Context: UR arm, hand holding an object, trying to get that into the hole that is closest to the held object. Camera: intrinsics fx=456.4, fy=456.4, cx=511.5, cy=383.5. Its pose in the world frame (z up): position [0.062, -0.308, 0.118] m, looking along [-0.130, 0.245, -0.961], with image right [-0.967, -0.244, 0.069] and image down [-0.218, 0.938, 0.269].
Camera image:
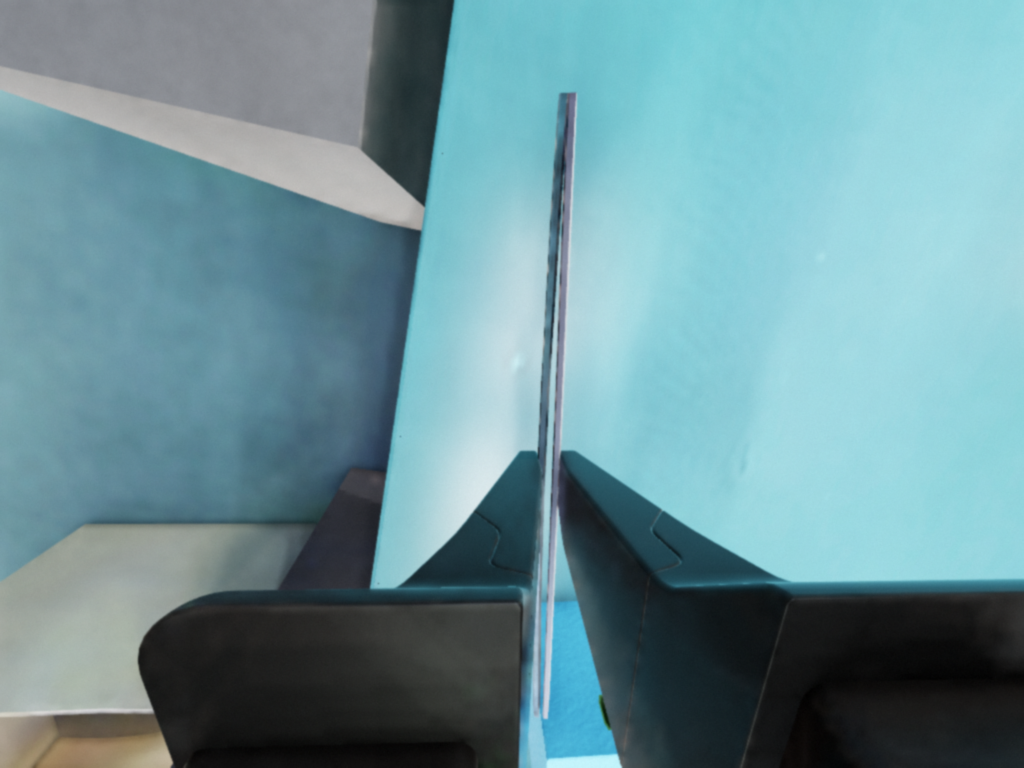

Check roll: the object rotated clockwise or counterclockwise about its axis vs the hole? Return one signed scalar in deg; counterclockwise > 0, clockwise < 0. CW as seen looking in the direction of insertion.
-13

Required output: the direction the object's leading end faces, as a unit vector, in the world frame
[-0.24, 0.97, -0.07]

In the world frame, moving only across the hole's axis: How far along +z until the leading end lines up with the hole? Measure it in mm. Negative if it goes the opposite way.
-3

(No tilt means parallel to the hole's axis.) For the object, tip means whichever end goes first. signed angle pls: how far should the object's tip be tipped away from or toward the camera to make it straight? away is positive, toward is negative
-4°

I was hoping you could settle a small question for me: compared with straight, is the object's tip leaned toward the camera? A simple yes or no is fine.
No

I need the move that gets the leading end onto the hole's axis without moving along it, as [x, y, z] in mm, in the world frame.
[-22.0, -5.3, -2.9]

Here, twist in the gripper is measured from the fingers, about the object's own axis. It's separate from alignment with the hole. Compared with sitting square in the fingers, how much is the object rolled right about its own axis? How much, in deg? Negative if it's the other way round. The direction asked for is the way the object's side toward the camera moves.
-11

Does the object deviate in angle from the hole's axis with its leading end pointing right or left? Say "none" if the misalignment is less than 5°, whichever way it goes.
none

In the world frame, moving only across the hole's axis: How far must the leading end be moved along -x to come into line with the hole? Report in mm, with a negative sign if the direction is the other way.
+22

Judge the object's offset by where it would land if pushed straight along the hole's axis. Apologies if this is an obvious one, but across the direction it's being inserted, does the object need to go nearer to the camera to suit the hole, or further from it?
further

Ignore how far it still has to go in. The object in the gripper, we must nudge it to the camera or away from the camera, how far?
Away from the camera, 9 mm.
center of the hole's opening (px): (614, 711)
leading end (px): (541, 709)
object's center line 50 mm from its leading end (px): (547, 567)
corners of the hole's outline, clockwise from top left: (598, 697), (621, 695), (631, 726), (607, 727)
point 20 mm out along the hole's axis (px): (619, 657)

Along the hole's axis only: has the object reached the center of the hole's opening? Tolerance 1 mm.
no
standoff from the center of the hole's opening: 6 mm
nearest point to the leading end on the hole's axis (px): (615, 695)
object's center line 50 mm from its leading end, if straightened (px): (546, 558)
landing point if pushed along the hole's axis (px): (540, 725)
